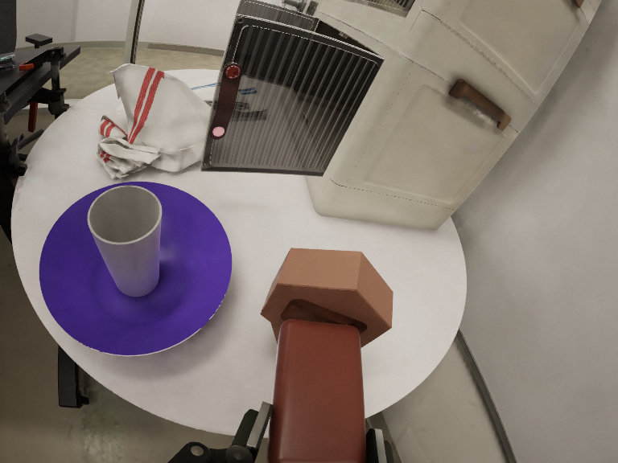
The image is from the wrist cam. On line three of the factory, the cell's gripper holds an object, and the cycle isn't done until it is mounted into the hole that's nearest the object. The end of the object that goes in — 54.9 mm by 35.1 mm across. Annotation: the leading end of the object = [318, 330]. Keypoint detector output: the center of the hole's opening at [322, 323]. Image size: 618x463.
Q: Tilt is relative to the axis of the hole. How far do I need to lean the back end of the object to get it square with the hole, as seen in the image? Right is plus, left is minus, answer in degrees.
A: -10°
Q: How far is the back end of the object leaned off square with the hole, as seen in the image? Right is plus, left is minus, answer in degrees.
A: 10°
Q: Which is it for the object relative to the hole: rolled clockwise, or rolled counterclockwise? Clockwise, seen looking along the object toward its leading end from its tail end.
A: counterclockwise
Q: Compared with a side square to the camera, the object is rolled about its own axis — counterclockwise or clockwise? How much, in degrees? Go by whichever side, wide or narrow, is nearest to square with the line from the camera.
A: clockwise, 11°
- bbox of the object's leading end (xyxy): [282, 316, 355, 341]
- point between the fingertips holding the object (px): [320, 420]
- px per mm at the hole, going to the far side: 0.7
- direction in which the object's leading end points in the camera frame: [0.04, -0.66, 0.75]
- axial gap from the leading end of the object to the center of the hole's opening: 8 mm
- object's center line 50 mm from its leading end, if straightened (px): [302, 395]
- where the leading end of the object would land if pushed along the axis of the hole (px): [320, 321]
